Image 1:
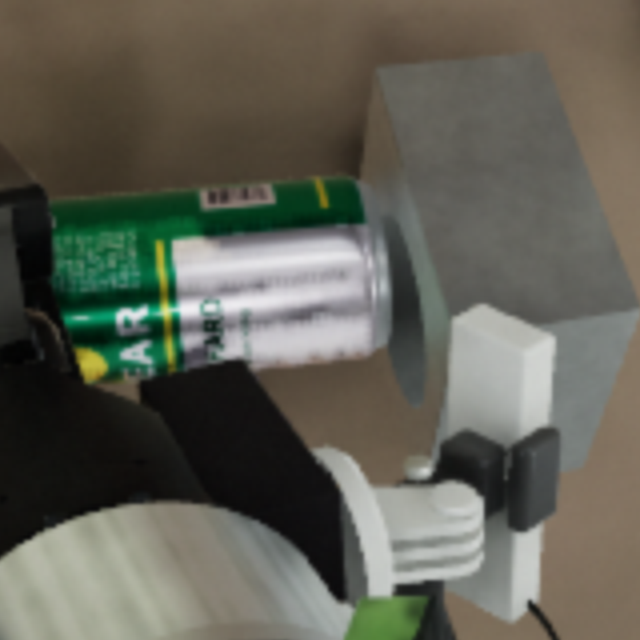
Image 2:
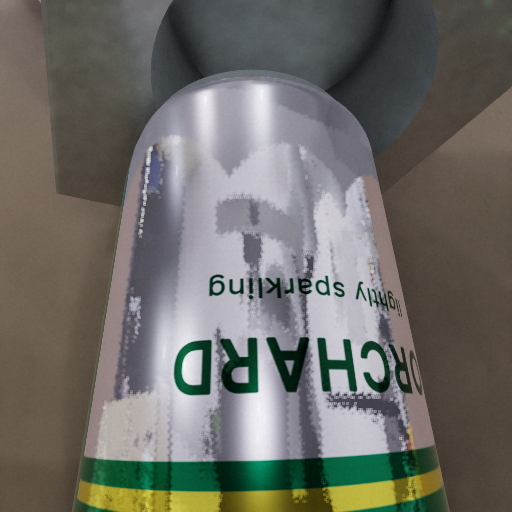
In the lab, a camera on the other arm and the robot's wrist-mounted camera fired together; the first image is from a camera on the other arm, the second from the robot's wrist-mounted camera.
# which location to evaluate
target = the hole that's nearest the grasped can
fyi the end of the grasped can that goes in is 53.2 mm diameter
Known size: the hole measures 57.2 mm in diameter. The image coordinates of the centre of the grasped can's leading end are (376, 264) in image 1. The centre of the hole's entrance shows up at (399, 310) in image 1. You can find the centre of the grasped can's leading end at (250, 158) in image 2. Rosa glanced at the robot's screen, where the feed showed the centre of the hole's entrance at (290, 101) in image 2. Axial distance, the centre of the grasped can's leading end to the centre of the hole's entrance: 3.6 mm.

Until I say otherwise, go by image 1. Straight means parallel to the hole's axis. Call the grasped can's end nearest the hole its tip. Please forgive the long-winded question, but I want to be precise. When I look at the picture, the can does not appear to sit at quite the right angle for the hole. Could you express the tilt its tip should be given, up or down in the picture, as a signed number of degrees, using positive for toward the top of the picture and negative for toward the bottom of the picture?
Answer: +2°
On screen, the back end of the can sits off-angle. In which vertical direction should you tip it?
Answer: Down
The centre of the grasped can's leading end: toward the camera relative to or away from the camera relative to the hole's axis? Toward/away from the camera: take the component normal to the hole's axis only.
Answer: Away
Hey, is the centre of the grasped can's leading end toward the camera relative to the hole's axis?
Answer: No
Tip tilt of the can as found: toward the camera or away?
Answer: As found, the tip is tilted 3° toward the camera.
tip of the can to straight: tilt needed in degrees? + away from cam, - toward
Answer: +3°
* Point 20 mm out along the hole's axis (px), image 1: (332, 319)
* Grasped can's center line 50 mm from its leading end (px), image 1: (207, 280)
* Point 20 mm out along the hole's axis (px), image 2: (299, 174)
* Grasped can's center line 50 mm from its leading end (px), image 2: (256, 380)
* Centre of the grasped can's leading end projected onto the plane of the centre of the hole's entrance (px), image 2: (250, 147)
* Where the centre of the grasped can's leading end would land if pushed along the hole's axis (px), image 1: (388, 262)
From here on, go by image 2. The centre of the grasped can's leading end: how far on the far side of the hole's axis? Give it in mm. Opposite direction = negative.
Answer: 12
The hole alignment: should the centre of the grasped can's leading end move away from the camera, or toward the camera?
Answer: Toward
